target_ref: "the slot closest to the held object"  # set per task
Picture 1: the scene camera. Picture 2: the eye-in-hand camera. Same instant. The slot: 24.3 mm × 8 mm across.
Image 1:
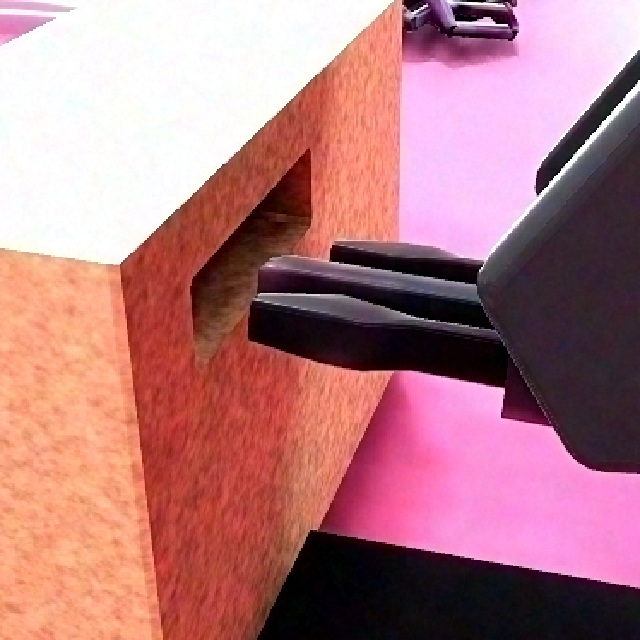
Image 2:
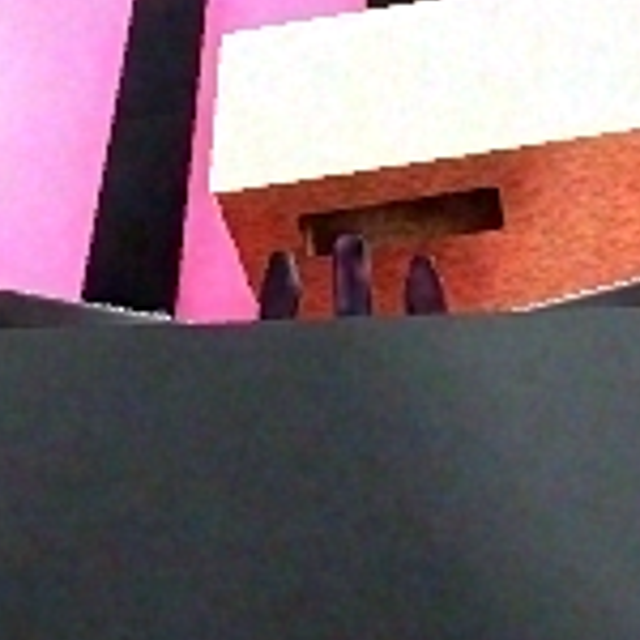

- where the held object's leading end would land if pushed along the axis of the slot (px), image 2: (350,224)
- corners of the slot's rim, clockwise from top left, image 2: (295,216), (498,185), (504,229), (309,257)
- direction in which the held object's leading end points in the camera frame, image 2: [-0.04, -0.68, 0.74]
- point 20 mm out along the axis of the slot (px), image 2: (412,364)
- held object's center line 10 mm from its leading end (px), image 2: (353,313)
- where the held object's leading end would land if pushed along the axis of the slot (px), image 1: (228,273)
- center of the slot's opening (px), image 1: (260,248)
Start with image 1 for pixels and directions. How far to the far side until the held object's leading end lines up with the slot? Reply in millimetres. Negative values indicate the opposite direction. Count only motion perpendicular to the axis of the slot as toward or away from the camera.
6
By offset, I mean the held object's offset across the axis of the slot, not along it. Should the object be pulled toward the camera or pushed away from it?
pushed
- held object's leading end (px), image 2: (350,243)
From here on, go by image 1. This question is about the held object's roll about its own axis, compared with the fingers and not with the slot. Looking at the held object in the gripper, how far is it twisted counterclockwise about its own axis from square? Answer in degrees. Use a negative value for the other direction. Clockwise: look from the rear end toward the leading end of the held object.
-5.6
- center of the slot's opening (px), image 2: (401,222)
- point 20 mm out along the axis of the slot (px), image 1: (502,283)
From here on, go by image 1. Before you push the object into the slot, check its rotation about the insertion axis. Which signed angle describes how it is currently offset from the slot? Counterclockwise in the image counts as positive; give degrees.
-15.1°
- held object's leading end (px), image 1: (265,279)
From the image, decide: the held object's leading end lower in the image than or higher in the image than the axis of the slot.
lower
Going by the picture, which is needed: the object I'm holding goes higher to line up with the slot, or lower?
higher
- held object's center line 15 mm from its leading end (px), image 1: (459,311)
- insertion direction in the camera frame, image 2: [-0.04, -0.66, 0.75]
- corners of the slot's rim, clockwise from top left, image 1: (310,145), (312,223), (197,376), (189,281)
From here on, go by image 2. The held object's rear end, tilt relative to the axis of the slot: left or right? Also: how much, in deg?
left, 0.4°
